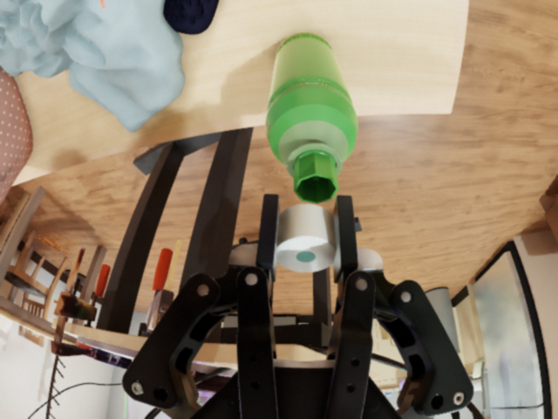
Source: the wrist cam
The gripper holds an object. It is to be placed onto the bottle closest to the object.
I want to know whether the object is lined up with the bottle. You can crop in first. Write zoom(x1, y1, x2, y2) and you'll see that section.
zoom(240, 130, 390, 280)
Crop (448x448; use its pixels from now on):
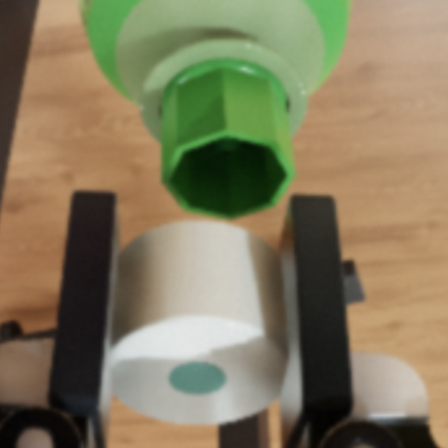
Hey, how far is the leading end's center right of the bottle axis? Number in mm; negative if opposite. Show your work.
Leading end at [198, 279], bottle at [228, 178]
Gap along the axis ≈ 19.5 mm
Pushed straight on, it lands at [196, 193]
Its miss has a component of 32.9 px left
Scale that way ≈ 5.4 px/mm
Offset = 32.9 / 5.4 = 6.1 mm
=> -6.1
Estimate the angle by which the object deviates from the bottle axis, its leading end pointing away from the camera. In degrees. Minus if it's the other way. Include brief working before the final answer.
Leading end at [198, 279]
20 mm back along its center line: [197, 375]
If it were straight, that would be at [199, 382]
The difference has a component of 6.4 px closer to the camera
At about 2.94 px/mm, that's 6.4 / 2.94 = 2.2 mm
Its tail end leans asin(2.2 / 20) = 6° that way, so its leading end points farther from the camera
=> 6
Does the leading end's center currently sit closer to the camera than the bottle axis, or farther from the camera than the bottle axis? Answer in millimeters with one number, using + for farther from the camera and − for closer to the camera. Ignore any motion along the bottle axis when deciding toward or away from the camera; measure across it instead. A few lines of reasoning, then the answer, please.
Leading end at [198, 279], bottle at [228, 178]
Gap along the axis ≈ 19.5 mm
Pushed straight on, it lands at [196, 193]
Its miss has a component of 14.0 px farther from the camera
Scale that way ≈ 3.57 px/mm
Offset = 14.0 / 3.57 = 3.9 mm
=> 3.9
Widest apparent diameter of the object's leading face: 173 px
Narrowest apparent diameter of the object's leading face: 114 px
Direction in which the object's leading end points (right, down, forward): [0.07, -0.72, 0.69]
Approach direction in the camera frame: [0.04, -0.79, 0.61]
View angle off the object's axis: 49°
